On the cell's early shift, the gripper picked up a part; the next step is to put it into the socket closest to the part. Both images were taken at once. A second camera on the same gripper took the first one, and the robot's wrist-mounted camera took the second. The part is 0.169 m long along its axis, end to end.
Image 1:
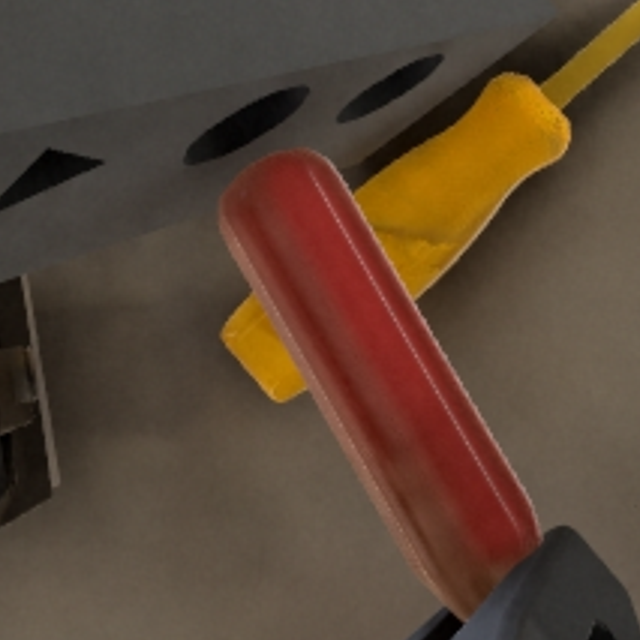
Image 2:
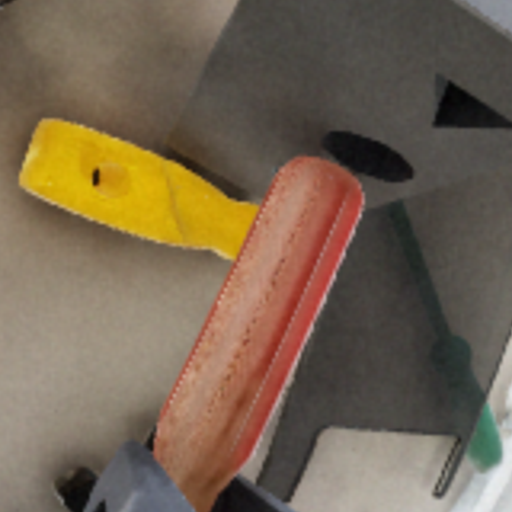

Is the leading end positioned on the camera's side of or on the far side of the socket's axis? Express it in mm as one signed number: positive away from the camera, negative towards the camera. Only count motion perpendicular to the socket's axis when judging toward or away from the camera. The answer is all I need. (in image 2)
+2
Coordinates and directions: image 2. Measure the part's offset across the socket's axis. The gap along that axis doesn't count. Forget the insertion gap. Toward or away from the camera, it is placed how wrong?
Too far away from the camera
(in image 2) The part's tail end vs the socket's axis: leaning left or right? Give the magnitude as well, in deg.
right, 0.7°
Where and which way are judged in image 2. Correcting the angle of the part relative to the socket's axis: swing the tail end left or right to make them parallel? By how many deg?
left, 0.7°
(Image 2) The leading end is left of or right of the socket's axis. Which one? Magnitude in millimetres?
left, 6 mm
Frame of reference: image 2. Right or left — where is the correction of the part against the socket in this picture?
Right
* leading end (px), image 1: [257, 163]
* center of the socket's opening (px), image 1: [246, 126]
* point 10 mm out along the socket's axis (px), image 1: [284, 192]
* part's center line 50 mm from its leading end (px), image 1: [446, 489]
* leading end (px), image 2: [330, 166]
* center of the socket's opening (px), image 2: [367, 158]
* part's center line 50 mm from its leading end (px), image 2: [221, 403]
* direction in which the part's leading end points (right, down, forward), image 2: [0.41, -0.83, 0.37]
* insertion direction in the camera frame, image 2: [0.42, -0.83, 0.37]
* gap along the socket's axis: 4 mm
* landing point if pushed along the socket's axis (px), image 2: [338, 150]
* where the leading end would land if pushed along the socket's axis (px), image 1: [243, 140]
